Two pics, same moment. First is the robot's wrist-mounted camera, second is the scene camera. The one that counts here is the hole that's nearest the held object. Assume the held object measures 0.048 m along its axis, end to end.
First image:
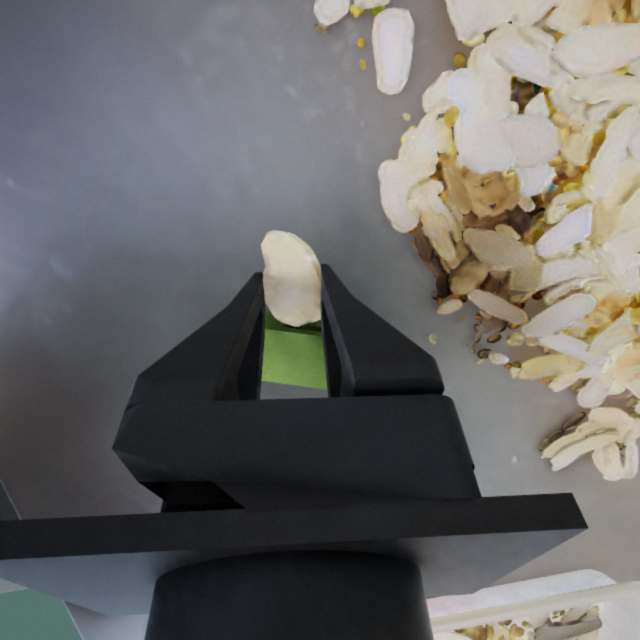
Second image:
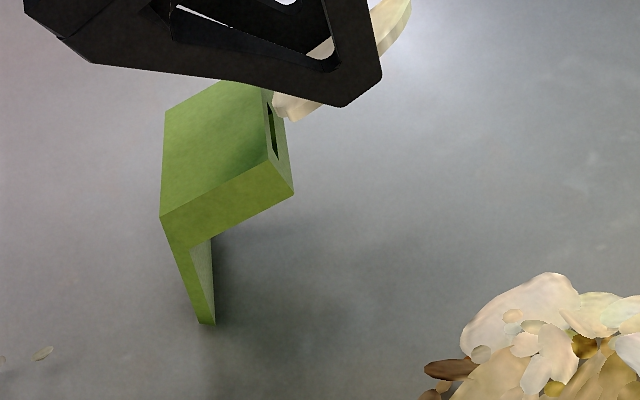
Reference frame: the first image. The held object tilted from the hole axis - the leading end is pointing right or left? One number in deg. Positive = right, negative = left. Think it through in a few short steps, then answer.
Leading end at [300, 325]
30 mm back along its center line: [289, 270]
If it were straight, that would be at [302, 265]
The difference has a component of 12.8 px left
At about 2.62 px/mm, that's 12.8 / 2.62 = 4.9 mm
Its tail end leans asin(4.9 / 30) = 9° that way, so its leading end points right
=> 9
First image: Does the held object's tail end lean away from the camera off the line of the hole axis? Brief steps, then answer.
Leading end at [300, 325]
30 mm back along its center line: [289, 270]
If it were straight, that would be at [302, 265]
The difference has a component of 4.5 px towards the camera
At about 1.39 px/mm, that's 4.5 / 1.39 = 3.2 mm
Its tail end leans asin(3.2 / 30) = 6° that way, so its leading end points away from the camera
=> No
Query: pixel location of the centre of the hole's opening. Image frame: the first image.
[313, 328]
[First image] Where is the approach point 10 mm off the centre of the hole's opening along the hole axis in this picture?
[314, 310]
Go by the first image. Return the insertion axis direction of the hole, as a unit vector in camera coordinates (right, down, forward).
[-0.06, 0.78, 0.63]
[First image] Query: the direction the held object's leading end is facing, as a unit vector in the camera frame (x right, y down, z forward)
[0.10, 0.70, 0.70]
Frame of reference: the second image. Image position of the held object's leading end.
[274, 110]
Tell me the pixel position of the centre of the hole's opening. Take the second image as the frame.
[272, 129]
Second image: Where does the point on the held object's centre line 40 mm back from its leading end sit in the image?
[388, 17]
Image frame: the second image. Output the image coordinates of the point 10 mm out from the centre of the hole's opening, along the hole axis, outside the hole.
[304, 112]
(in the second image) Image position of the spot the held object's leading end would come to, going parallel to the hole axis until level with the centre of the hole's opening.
[268, 114]
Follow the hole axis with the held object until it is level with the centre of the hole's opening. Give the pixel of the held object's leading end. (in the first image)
[299, 329]
